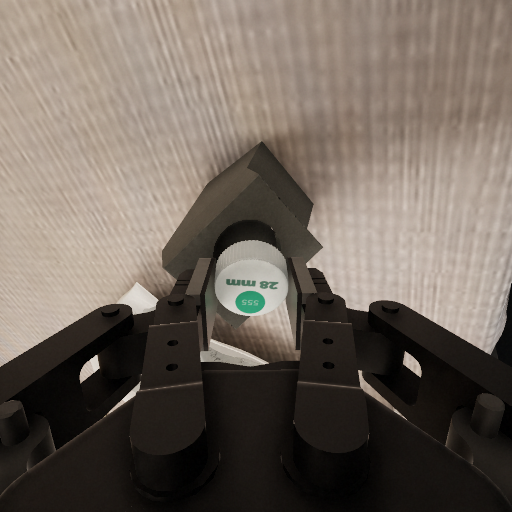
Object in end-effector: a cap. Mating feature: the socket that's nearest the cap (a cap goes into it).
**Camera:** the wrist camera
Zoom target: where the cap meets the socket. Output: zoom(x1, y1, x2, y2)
zoom(170, 200, 300, 330)
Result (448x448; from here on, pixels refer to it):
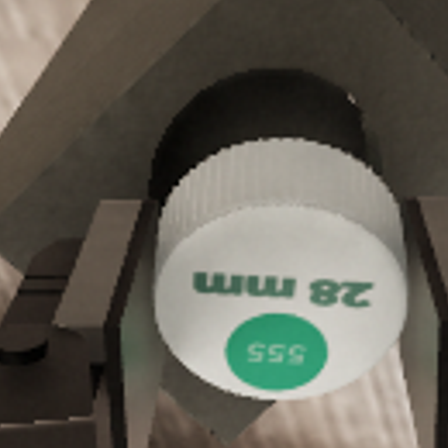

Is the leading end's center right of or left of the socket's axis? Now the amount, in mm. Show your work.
Leading end at (280,241), socket at (268,184)
Gap along the axis ≈ 15.2 mm
Pushed straight in, it lands at (255,201)
Its miss has a component of 12.7 px left
Scale that way ≈ 7.21 px/mm
Offset = 12.7 / 7.21 = 1.8 mm
Answer: Left, 1.8 mm

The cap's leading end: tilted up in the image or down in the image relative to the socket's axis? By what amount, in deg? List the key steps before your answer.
Leading end at (280,241)
10 mm back along its center line: (281,290)
If it were straight, that would be at (299,272)
The difference has a component of 19.0 px down in the image
At about 7.74 px/mm, that's 19.0 / 7.74 = 2.5 mm
Its rear end leans asin(2.5 / 10) = 14° that way, so its leading end points up in the image
Answer: Up, 14°

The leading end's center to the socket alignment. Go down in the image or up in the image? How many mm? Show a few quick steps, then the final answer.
Leading end at (280,241), socket at (268,184)
Gap along the axis ≈ 15.2 mm
Pushed straight in, it lands at (255,201)
Its miss has a component of 16.0 px down in the image
Scale that way ≈ 6.92 px/mm
Offset = 16.0 / 6.92 = 2.3 mm
Answer: Up, 2.3 mm

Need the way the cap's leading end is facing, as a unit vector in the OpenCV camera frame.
[-0.02, -0.56, 0.83]

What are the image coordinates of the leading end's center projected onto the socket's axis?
(294,223)
